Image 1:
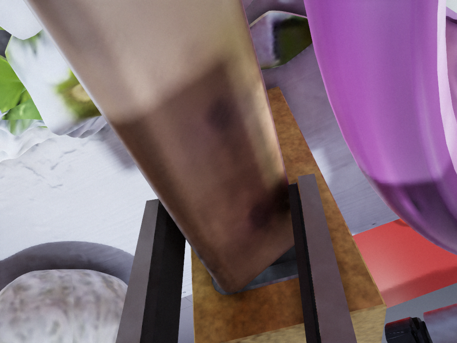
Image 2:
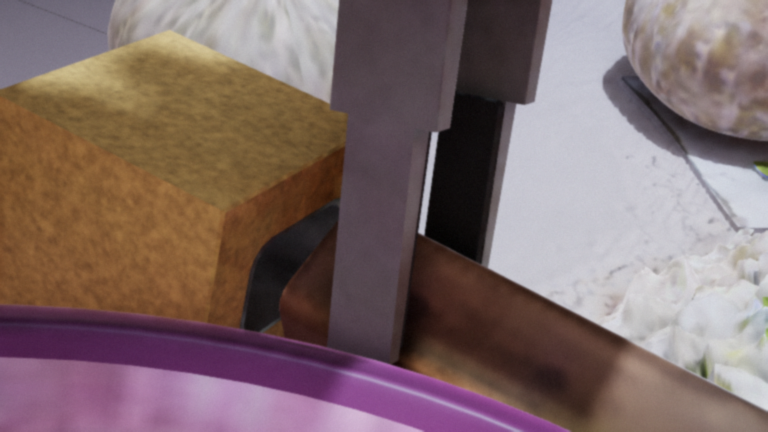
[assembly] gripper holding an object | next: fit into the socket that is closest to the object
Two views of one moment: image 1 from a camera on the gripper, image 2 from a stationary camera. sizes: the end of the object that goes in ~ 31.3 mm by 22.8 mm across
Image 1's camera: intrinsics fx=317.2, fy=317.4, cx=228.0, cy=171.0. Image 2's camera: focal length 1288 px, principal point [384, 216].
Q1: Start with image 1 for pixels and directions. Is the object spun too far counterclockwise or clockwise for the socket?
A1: Counterclockwise
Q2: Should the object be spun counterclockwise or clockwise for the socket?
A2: Clockwise
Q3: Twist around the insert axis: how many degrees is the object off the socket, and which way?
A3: 27°, counterclockwise
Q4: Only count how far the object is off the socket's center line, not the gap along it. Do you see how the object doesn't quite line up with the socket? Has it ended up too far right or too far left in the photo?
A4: It's ended up too far left.
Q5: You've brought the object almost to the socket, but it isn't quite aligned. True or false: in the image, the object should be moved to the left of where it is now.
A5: False
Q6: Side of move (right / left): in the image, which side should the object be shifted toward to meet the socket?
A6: Right
